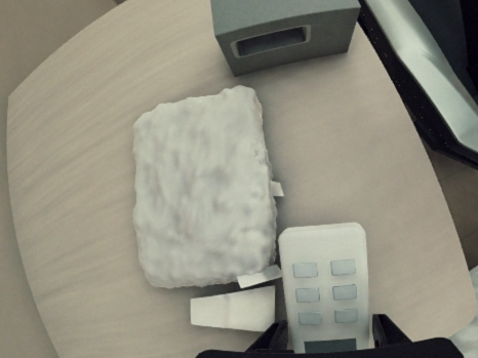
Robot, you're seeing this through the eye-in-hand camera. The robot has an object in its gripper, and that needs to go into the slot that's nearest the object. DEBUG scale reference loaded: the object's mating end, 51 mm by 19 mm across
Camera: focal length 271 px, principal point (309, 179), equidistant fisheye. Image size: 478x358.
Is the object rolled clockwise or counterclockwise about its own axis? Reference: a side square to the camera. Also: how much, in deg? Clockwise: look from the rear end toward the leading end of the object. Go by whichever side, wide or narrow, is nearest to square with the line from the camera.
2° counterclockwise

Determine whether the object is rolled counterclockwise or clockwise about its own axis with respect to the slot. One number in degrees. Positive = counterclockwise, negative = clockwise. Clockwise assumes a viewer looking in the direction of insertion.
6

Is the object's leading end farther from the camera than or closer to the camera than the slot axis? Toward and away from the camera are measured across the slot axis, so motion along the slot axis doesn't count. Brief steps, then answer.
Leading end at (321, 226), slot at (271, 41)
Gap along the axis ≈ 135.6 mm
Pushed straight in, it lands at (271, 36)
Its miss has a component of 4.9 px closer to the camera
Scale that way ≈ 0.78 px/mm
Offset = 4.9 / 0.78 = 6.3 mm
Final answer: Closer

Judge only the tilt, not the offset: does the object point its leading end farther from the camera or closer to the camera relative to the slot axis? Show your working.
If it were straight, the object would be seen about 95° from end-on
It's seen about 99° from end-on
Its rear end leans 99 - 95 = 4° farther from the camera, so its leading end points closer to the camera
Final answer: Closer

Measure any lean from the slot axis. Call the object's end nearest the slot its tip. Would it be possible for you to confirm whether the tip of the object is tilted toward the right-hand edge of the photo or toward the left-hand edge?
It is tilted toward the right-hand edge.

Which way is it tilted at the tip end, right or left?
right

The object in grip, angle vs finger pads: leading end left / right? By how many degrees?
0°
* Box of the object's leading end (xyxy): [280, 221, 361, 232]
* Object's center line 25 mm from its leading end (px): (324, 266)
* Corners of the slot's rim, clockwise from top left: (233, 42), (306, 25), (306, 41), (239, 57)
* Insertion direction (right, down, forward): [-0.25, -0.96, 0.10]
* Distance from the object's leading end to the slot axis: 6.3 mm
